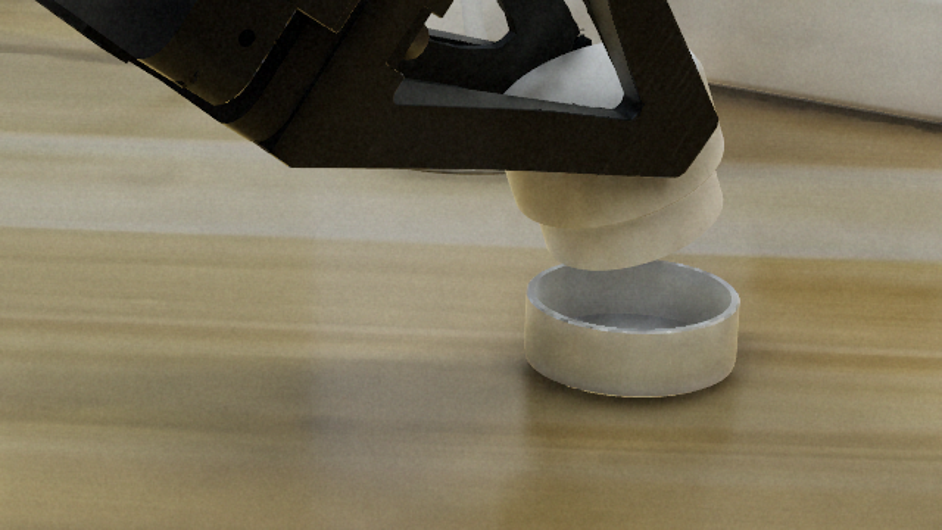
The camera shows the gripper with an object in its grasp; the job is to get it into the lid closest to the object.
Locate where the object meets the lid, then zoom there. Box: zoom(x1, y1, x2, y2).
zoom(370, 0, 810, 440)
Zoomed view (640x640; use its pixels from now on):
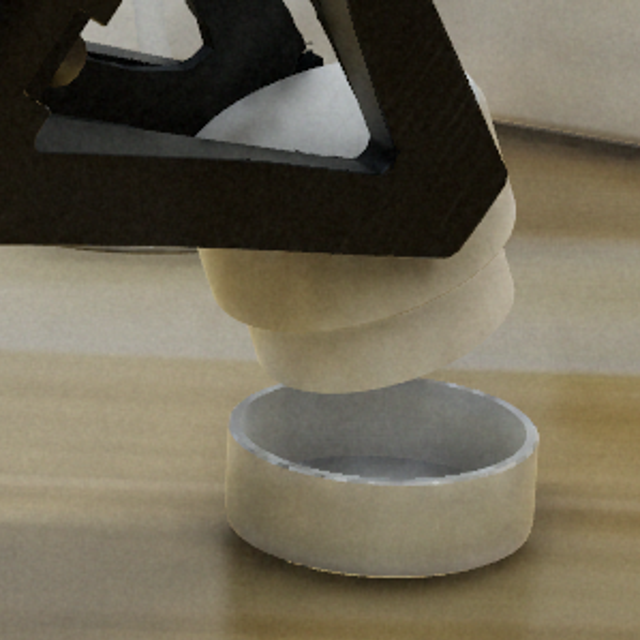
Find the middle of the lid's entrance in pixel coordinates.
(383, 426)
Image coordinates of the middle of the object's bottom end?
(385, 320)
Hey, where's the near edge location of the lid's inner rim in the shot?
(380, 478)
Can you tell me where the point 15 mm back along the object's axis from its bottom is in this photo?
(349, 202)
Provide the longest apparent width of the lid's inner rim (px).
283
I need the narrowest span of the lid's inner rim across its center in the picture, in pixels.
100
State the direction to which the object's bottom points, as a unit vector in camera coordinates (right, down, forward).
[0.28, 0.84, 0.47]
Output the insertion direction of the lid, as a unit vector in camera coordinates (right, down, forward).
[-0.03, 0.94, 0.34]
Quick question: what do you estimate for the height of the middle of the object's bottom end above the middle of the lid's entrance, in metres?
0.010
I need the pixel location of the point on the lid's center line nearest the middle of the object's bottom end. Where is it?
(387, 338)
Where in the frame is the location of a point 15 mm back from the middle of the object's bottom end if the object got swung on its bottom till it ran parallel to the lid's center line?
(392, 188)
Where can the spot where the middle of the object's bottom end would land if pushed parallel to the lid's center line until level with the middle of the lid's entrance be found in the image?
(380, 407)
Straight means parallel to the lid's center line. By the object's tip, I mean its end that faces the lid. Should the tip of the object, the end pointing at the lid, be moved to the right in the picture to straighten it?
No
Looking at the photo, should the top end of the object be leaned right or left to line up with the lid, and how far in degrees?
Right, 17°
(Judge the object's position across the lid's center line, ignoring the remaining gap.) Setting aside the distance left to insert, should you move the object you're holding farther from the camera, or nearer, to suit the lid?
Nearer
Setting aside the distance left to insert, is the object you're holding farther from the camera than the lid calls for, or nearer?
Farther
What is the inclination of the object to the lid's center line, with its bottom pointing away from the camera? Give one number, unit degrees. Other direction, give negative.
10
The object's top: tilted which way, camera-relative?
Toward the camera.
